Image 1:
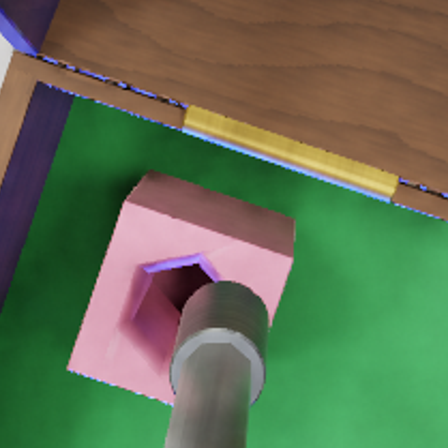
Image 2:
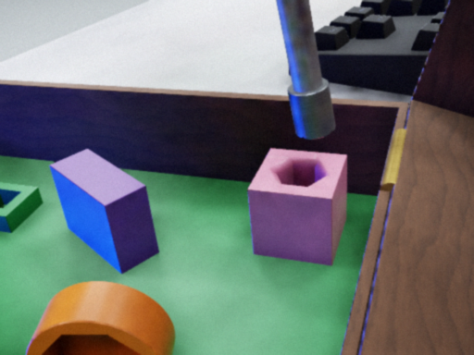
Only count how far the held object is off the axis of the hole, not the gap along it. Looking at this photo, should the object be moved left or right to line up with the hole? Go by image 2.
It should be moved left.
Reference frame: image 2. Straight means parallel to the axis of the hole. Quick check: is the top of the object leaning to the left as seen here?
Yes.
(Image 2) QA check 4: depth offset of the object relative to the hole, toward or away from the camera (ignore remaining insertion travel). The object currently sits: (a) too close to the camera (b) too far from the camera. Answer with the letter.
a
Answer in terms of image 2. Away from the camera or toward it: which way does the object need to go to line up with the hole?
away
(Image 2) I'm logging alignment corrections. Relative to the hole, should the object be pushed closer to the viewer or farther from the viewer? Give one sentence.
It should be pushed farther from the viewer.
